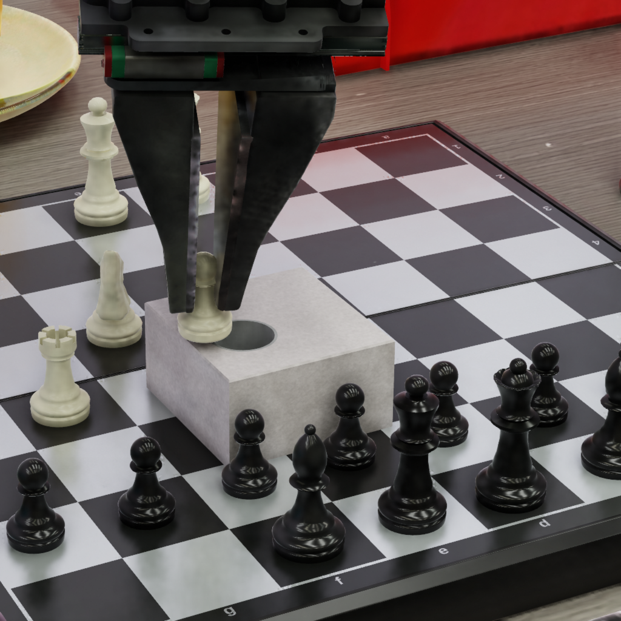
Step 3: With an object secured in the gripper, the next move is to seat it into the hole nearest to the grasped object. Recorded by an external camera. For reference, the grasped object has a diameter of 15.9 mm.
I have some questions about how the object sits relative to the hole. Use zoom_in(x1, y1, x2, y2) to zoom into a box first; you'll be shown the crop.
zoom_in(70, 180, 290, 400)
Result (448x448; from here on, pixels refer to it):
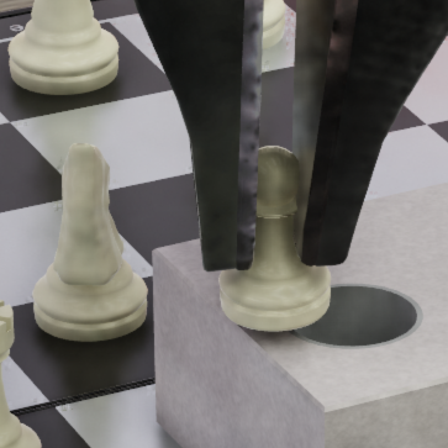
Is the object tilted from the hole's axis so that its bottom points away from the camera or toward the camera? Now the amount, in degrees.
1 degree away
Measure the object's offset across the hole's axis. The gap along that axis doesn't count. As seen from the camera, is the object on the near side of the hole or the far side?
near
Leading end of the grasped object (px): (275, 306)
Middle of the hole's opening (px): (351, 315)
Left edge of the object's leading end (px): (220, 307)
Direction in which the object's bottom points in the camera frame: [0.00, 0.88, 0.47]
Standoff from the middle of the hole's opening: 2.9 mm
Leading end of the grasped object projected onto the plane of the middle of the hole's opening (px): (275, 324)
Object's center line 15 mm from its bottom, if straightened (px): (274, 211)
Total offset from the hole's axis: 11.1 mm
